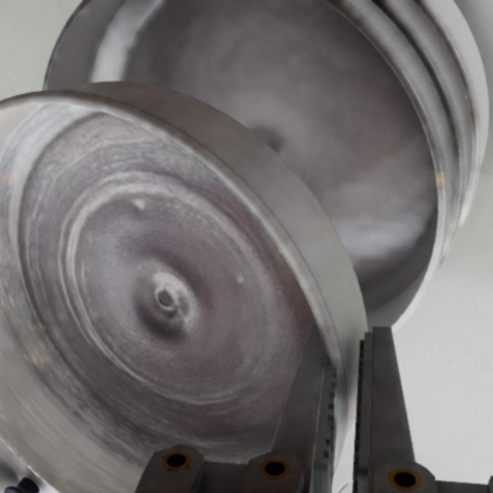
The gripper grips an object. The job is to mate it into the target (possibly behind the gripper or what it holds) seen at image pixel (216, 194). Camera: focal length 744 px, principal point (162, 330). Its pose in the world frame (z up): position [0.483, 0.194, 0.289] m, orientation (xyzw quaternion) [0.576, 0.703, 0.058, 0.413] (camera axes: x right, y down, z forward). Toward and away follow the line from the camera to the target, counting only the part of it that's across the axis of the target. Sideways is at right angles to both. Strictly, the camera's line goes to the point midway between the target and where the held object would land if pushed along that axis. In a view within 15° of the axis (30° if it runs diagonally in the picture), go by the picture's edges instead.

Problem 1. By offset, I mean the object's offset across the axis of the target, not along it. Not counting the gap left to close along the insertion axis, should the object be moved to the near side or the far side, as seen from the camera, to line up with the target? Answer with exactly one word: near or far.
near
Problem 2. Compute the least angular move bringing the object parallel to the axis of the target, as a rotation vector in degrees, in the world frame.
[-2, 6, 0]
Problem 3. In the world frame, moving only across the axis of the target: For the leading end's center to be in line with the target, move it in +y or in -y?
+y
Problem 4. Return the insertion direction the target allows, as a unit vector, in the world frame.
[0.00, 0.00, -1.00]
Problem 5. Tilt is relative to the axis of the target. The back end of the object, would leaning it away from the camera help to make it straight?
Yes
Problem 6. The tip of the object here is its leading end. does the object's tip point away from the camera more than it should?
yes
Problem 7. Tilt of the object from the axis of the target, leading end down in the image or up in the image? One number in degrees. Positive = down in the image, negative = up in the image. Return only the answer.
5
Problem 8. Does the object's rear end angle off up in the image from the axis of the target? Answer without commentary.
Yes
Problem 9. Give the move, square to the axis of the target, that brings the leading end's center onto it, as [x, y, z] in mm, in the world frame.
[-24.6, 1.1, 0.0]
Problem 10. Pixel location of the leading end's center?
(167, 296)
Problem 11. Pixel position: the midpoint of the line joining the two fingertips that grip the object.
(349, 368)
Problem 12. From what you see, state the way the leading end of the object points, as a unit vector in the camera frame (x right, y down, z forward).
[0.54, -0.46, 0.70]
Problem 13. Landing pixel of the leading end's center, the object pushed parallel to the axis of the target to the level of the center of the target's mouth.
(211, 251)
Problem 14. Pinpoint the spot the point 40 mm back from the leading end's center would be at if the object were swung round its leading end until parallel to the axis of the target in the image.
(102, 364)
